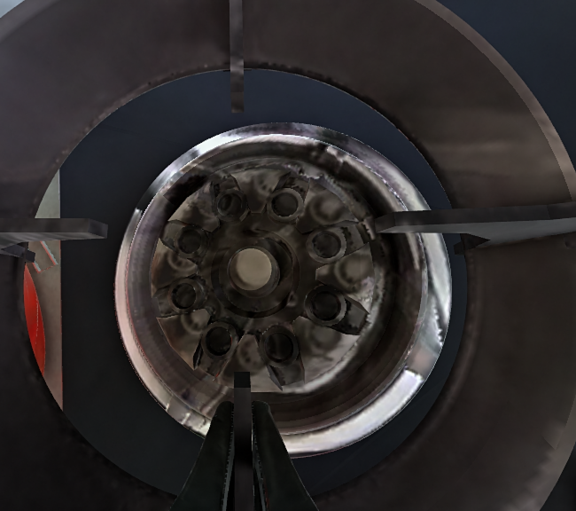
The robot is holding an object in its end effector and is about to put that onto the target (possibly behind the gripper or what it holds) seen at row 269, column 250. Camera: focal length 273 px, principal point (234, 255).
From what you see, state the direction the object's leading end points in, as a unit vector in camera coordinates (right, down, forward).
[0.03, 0.21, 0.98]

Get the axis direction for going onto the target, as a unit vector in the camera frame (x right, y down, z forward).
[0.21, 0.19, 0.96]

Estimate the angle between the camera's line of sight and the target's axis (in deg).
12 degrees

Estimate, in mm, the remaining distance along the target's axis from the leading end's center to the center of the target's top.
Unclear from nearly end-on: roughly 28 to 46 mm. A side view would help.

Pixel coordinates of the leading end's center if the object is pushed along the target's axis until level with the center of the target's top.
(251, 265)

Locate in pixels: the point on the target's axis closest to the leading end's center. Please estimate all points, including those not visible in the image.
(239, 259)

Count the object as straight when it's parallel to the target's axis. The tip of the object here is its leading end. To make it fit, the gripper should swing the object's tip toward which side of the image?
Right

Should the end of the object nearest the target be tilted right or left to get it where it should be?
right
